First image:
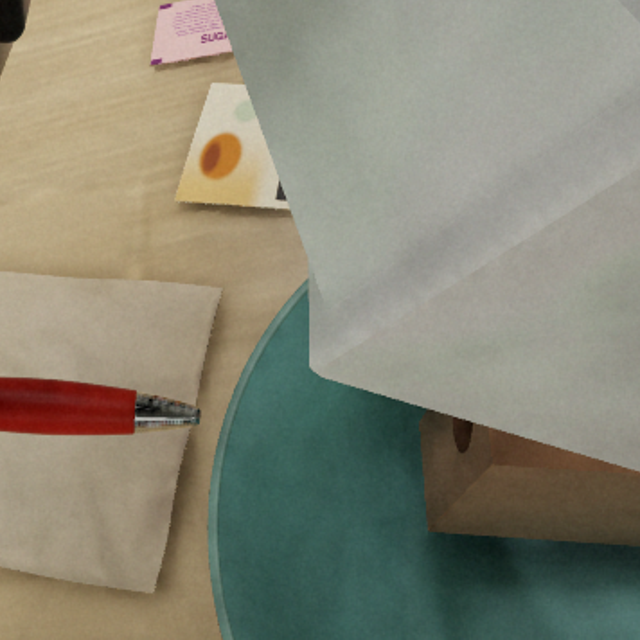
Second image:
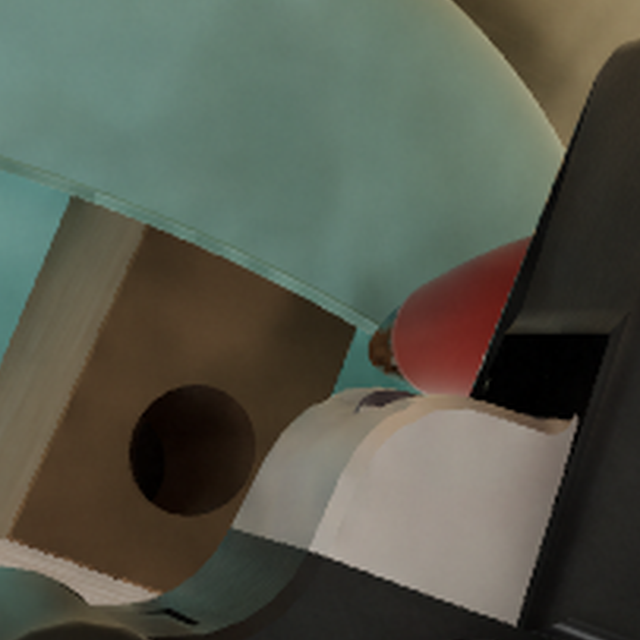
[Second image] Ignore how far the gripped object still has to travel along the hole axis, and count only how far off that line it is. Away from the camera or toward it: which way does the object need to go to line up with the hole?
toward
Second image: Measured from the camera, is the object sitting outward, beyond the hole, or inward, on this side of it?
Outward
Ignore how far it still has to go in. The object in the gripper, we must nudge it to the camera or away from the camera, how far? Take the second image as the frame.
To the camera, 3 mm.
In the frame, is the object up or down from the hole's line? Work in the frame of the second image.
It's up from the line in the frame.
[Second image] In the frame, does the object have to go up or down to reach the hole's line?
It has to go down in the frame.
